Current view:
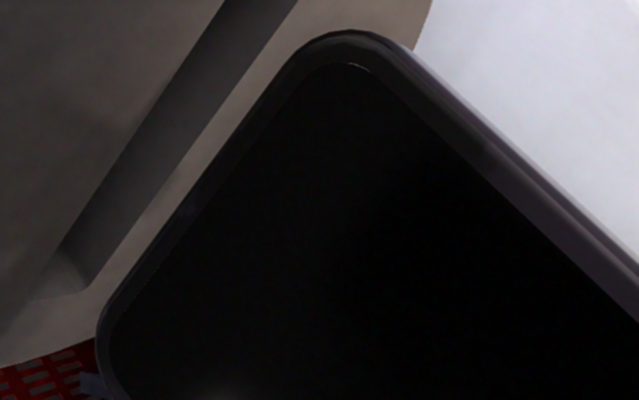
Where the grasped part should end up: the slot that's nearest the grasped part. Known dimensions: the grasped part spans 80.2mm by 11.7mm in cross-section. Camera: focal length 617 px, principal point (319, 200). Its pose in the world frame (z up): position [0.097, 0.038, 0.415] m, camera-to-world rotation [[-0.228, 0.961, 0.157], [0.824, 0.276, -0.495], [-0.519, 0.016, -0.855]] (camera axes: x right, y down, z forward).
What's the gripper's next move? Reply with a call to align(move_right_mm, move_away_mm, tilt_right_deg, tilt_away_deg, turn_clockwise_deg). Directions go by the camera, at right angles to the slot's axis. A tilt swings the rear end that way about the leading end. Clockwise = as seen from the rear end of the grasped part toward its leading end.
align(-1.0, -1.4, -4, -5, -1)
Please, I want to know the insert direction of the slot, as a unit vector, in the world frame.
[-0.50, -0.87, 0.00]
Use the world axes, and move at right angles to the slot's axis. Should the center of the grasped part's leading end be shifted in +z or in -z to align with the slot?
+z
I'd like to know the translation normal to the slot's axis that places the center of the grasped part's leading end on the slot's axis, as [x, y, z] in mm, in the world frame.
[0.1, 0.0, 1.7]
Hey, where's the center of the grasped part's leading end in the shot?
(202, 190)
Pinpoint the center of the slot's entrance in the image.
(161, 145)
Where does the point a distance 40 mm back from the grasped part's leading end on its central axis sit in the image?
(362, 370)
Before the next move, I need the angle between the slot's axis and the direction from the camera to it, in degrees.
57°
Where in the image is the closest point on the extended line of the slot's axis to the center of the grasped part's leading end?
(195, 190)
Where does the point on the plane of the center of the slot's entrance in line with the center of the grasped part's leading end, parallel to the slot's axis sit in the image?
(168, 145)
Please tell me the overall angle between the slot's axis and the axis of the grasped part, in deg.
6°
